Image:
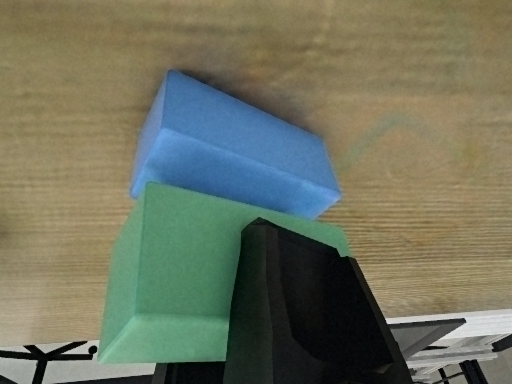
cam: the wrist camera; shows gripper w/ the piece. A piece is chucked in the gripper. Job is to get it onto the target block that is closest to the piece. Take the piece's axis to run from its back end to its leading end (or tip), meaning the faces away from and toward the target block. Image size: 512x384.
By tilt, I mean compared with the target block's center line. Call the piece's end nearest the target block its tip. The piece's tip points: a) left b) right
a

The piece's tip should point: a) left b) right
b

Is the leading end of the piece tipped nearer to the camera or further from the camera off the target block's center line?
nearer

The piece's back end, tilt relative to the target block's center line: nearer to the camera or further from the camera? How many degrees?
further, 3°

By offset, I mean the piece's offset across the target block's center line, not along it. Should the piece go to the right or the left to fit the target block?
It should go to the right.

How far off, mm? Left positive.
3 mm

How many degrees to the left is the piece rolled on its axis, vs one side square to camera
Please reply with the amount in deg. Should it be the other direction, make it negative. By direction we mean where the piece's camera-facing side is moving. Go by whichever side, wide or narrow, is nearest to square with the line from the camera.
-32

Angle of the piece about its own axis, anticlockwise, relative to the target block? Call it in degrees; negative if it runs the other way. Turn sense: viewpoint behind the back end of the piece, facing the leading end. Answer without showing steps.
+1

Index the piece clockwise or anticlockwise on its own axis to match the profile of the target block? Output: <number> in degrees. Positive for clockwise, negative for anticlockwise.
+1
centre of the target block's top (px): (240, 198)
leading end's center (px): (233, 234)
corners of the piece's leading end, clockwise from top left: (146, 177), (342, 225), (285, 269), (112, 244)
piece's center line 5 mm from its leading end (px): (235, 250)
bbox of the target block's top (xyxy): [125, 128, 344, 241]
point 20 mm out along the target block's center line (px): (246, 255)
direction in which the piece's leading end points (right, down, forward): [-0.14, -0.78, 0.60]
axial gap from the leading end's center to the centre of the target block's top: 13 mm
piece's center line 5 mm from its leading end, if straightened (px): (234, 250)
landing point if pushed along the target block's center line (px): (230, 199)
